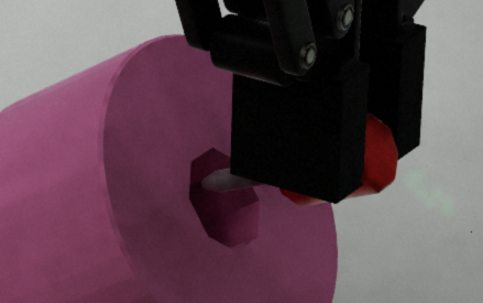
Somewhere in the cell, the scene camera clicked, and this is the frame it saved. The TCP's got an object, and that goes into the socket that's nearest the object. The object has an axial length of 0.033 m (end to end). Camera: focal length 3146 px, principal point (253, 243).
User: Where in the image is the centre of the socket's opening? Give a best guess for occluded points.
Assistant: (224, 199)
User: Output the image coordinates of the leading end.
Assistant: (203, 184)
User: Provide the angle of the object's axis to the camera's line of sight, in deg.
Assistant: 52.7°
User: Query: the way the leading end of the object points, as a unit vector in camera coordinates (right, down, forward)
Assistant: [-0.79, 0.13, 0.60]
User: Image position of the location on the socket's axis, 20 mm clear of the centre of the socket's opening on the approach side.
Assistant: (321, 159)
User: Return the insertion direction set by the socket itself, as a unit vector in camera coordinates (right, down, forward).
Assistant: [-0.74, 0.29, 0.61]
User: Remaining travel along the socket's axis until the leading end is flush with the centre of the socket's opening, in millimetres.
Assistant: 3.3 mm
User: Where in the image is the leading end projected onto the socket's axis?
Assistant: (240, 193)
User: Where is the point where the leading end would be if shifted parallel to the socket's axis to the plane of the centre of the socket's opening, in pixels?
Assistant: (187, 190)
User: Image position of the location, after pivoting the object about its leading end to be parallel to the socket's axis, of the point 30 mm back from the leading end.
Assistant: (351, 122)
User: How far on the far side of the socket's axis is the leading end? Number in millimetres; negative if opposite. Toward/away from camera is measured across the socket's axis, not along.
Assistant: -7.9
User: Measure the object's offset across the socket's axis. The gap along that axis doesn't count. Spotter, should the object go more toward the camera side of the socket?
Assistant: No
